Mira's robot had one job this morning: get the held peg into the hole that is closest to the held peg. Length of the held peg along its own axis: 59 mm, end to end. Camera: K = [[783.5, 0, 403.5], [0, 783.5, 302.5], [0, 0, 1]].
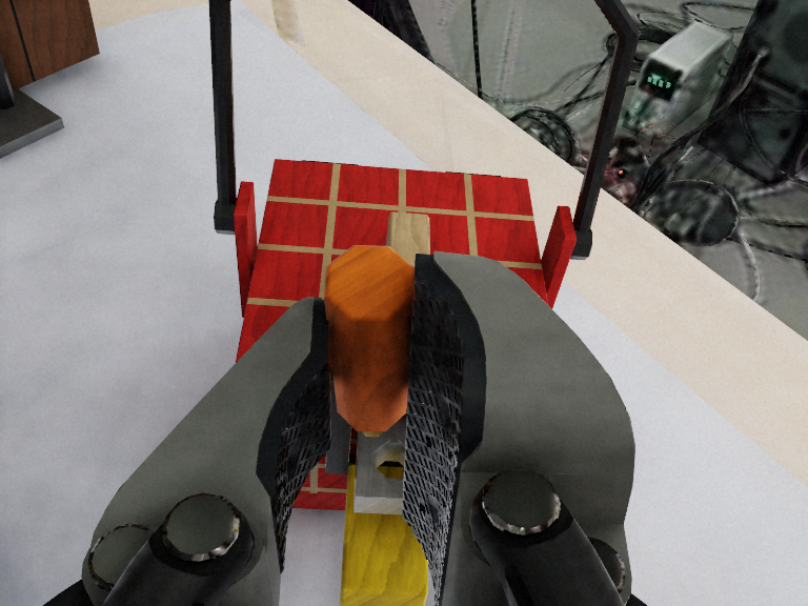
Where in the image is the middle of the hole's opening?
(393, 461)
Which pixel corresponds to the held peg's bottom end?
(372, 429)
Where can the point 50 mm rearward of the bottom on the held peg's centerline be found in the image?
(370, 310)
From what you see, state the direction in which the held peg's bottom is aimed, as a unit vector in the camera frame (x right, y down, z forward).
[-0.03, 0.51, 0.86]
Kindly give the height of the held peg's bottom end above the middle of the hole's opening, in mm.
9 mm
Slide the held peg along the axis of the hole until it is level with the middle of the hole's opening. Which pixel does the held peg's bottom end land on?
(370, 453)
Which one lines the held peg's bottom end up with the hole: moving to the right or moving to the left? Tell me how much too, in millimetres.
Right, 5 mm
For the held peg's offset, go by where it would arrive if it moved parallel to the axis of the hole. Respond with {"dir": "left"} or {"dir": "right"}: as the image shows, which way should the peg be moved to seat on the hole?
{"dir": "right"}
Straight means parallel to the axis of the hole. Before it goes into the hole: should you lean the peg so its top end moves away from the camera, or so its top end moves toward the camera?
away
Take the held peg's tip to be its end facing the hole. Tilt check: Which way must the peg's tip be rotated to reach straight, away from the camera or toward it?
The tip must be rotated 13° toward the camera.
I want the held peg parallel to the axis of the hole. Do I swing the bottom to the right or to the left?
Left
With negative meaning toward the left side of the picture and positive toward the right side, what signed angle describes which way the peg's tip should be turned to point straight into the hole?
-2°
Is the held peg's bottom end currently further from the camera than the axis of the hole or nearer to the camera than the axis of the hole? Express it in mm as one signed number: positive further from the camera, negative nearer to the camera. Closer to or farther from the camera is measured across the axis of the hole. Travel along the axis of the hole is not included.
1
